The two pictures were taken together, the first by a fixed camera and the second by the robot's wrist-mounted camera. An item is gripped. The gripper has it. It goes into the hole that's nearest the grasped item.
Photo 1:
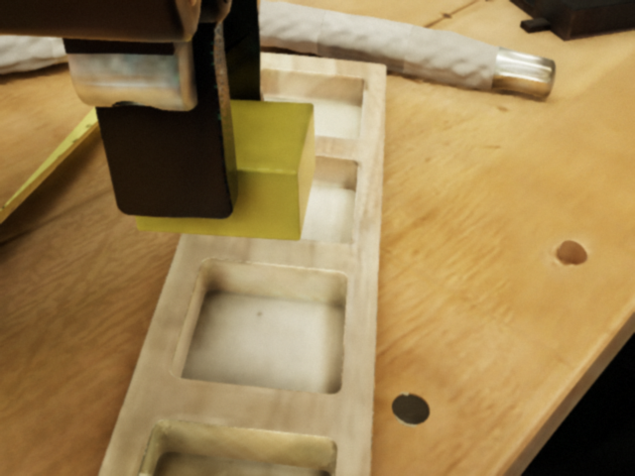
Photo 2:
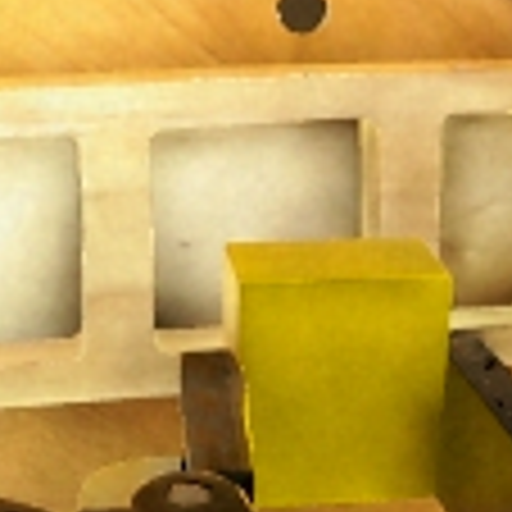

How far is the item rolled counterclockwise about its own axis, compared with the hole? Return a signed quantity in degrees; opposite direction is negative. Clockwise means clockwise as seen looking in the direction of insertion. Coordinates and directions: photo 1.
-1
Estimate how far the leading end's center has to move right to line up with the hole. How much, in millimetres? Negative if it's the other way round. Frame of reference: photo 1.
7.9
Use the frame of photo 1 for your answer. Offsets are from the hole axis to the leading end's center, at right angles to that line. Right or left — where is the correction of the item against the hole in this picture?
Right
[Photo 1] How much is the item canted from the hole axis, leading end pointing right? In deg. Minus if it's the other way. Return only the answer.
3
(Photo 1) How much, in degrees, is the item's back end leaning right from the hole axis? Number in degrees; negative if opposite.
-3
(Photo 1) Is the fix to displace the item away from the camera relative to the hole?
No
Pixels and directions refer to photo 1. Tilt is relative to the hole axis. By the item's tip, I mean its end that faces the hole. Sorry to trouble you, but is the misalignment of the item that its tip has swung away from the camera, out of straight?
No
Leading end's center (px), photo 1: (231,197)
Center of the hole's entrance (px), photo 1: (265,320)
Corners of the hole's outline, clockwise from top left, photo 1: (202,257), (349,273), (340,396), (167,377)
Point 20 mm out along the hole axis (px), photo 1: (268,259)
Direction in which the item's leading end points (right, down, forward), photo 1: [-0.01, 0.80, 0.59]
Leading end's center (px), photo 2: (321,348)
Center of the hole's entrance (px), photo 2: (266,236)
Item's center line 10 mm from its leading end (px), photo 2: (334,376)
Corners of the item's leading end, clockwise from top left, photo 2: (223,241), (422,235), (409,446), (222,455)
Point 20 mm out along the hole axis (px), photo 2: (296,265)
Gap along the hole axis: 36.1 mm
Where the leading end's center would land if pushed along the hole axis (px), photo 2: (264,283)
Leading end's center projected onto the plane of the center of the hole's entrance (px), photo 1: (232,315)
